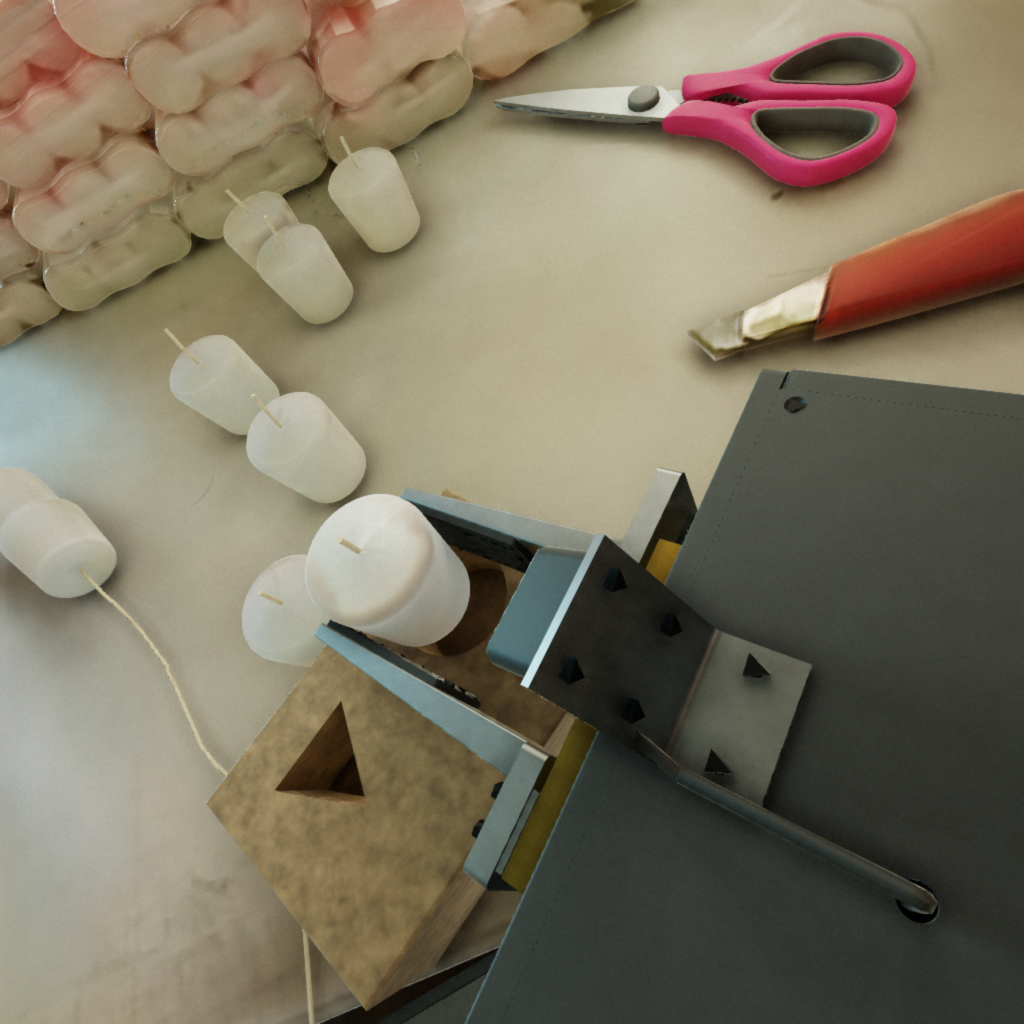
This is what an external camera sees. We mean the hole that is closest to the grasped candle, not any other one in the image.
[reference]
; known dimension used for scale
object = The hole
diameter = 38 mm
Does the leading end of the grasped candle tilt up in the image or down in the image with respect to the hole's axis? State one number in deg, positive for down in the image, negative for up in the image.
1
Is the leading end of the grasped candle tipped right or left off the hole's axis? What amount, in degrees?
0°
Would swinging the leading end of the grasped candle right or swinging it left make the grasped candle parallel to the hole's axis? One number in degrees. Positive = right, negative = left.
0
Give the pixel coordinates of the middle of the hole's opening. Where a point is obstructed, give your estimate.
(450, 596)
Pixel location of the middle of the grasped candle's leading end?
(423, 596)
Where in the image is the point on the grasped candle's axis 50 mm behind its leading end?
(341, 539)
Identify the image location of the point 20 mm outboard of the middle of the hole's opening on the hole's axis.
(424, 578)
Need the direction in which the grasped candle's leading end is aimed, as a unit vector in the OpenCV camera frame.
[0.29, 0.41, 0.86]
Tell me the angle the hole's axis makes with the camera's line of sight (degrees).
28°
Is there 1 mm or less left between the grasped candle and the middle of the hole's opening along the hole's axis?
Yes
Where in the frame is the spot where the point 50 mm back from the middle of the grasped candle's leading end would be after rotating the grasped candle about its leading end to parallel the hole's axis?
(341, 543)
